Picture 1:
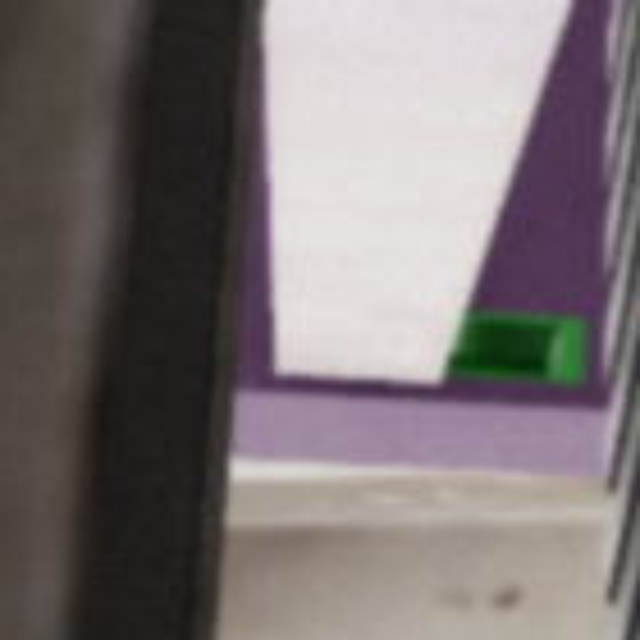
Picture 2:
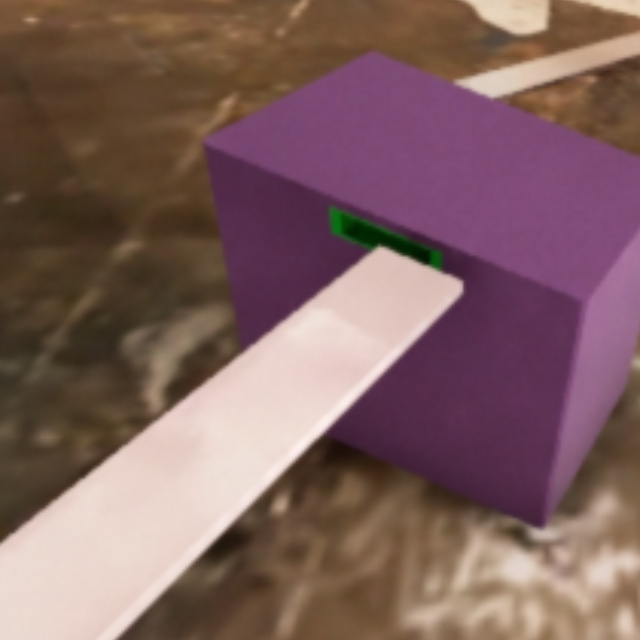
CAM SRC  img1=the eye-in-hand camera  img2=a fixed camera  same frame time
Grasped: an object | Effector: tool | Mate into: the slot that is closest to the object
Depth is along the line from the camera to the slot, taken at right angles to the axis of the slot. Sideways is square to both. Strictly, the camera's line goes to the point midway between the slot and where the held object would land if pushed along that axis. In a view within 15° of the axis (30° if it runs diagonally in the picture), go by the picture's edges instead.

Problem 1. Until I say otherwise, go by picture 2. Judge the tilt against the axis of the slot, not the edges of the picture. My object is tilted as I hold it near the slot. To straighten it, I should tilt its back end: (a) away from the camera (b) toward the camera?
a
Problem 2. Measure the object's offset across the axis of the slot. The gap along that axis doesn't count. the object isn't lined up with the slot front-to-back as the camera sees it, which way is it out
forward, toward the camera
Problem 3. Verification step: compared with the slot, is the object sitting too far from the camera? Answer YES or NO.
NO
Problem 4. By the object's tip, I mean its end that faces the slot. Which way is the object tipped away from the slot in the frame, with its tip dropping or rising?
dropping
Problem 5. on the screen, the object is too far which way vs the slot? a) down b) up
a
